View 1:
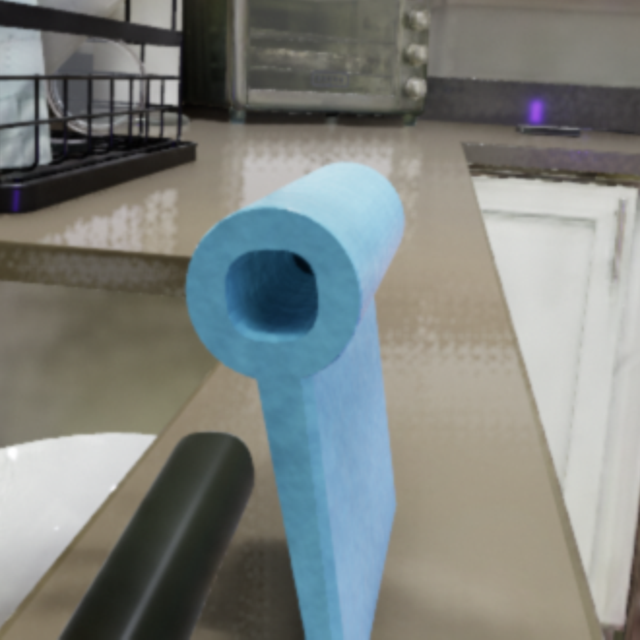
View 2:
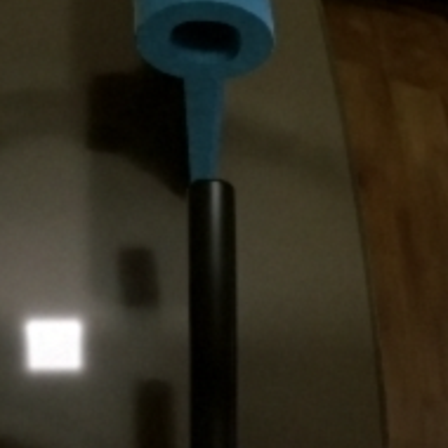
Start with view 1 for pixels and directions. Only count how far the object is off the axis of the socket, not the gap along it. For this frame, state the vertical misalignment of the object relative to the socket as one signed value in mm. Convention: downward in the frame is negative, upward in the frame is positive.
-9.7 mm
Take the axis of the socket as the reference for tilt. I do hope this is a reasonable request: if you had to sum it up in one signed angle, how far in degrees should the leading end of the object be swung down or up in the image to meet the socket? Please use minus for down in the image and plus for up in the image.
-8°
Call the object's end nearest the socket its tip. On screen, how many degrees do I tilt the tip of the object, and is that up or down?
8°, down
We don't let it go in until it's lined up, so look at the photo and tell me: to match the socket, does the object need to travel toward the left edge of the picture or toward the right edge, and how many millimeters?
Toward the left edge, 1.1 mm
